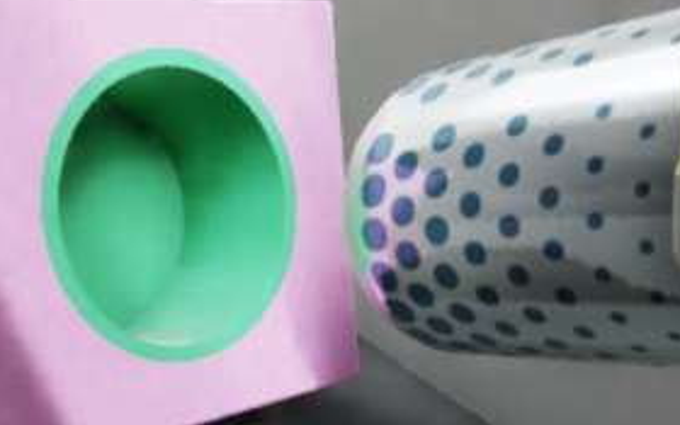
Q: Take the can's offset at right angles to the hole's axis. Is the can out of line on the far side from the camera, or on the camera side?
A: On the far side from the camera, 34 mm.

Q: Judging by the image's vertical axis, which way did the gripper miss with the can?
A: Down
